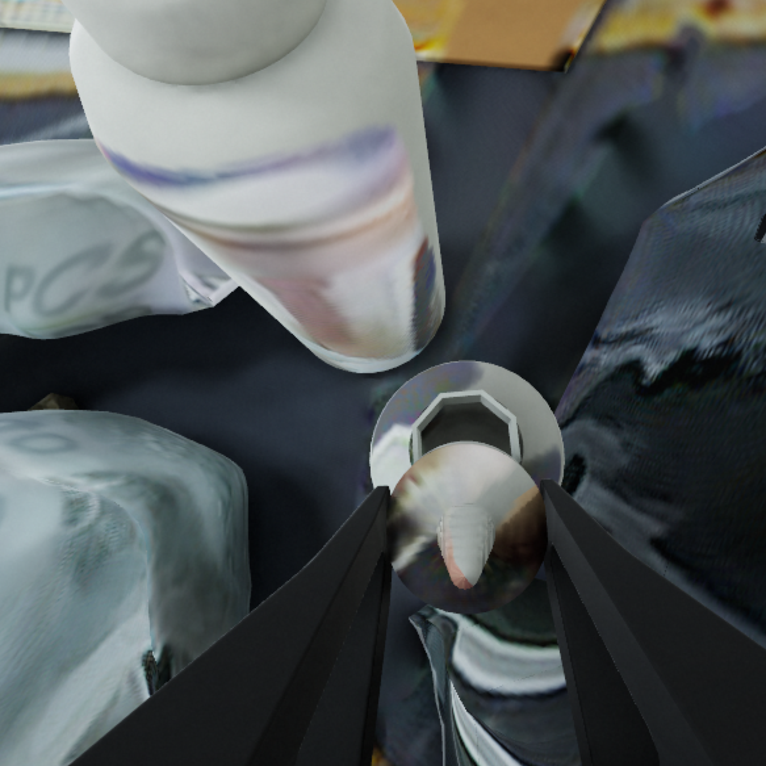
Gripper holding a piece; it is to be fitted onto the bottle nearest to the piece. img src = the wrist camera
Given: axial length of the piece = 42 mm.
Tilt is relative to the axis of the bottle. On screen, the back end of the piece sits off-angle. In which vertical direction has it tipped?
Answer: Down

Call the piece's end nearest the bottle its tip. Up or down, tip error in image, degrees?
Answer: Up 11°

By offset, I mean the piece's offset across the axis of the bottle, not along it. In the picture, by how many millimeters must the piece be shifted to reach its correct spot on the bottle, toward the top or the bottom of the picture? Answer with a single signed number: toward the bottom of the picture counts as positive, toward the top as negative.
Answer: -18.6 mm
